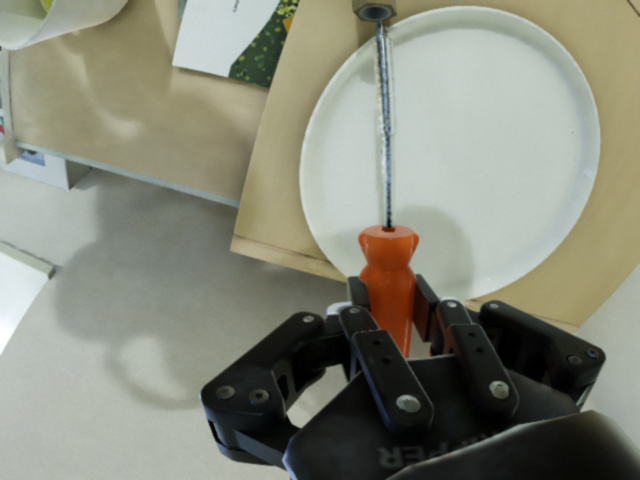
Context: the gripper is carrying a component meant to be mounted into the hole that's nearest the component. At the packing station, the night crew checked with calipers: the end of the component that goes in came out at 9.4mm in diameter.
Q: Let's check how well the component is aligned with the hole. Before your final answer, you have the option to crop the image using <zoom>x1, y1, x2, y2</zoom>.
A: <zoom>330, 0, 430, 100</zoom>
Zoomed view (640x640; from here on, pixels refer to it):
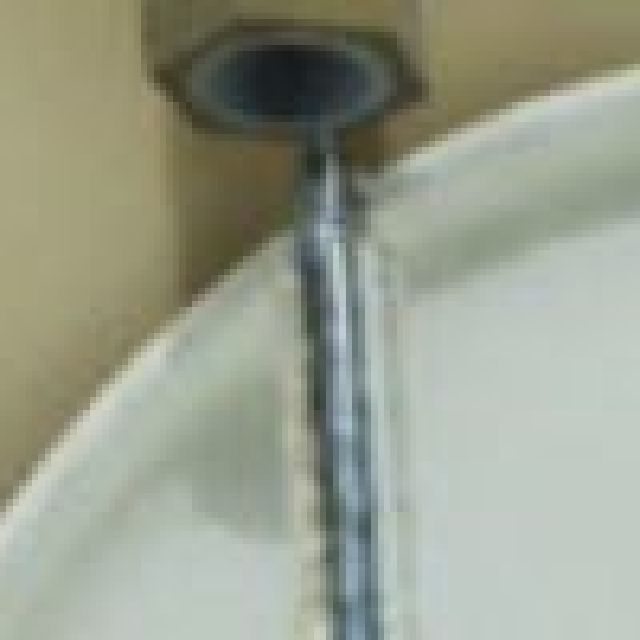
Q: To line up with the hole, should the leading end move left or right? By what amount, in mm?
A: Left, 2 mm
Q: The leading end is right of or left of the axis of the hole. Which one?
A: Right
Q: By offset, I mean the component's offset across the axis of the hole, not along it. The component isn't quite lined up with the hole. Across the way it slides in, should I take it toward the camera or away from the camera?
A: away
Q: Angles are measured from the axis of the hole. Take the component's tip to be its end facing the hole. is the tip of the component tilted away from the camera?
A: no
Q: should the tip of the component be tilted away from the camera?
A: yes
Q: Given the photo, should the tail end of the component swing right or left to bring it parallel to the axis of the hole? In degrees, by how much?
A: 0 deg
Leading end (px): x=322, y=125
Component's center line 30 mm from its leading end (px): x=351, y=494
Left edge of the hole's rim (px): x=204, y=88
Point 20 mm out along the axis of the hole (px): x=306, y=306
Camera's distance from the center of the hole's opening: 16.5 cm
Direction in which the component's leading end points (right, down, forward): [-0.05, -0.95, -0.30]
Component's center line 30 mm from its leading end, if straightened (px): x=348, y=483
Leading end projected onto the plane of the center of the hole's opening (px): x=317, y=65
